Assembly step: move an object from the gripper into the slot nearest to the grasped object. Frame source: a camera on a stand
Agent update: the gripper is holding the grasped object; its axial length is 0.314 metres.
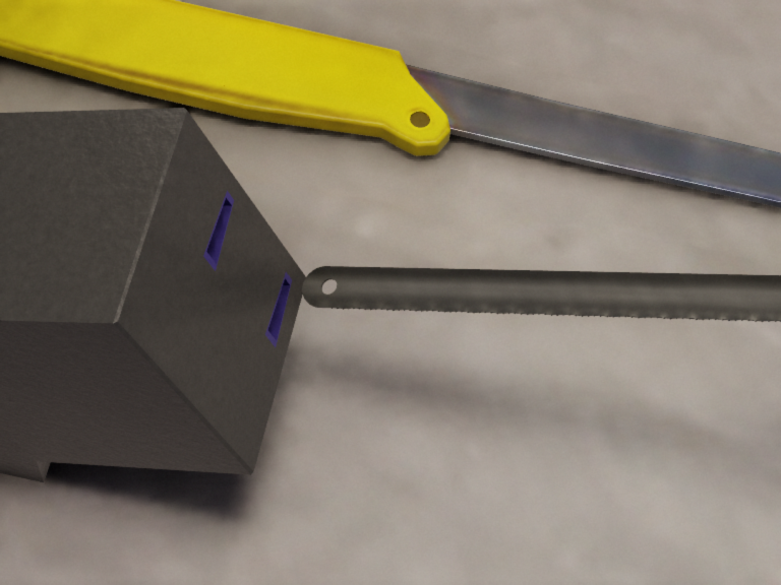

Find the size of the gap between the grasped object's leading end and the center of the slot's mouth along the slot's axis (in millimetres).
3.3 mm
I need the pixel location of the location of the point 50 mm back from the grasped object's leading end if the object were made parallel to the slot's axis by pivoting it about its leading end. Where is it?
(505, 289)
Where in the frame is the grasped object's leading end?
(303, 286)
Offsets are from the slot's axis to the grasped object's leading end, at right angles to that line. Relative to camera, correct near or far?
Near
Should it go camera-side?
Yes.
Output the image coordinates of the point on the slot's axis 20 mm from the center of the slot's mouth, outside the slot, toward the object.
(359, 311)
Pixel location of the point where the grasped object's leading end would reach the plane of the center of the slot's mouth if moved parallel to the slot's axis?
(290, 286)
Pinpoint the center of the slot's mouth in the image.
(280, 309)
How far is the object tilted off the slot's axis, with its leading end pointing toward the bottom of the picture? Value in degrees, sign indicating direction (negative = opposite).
0
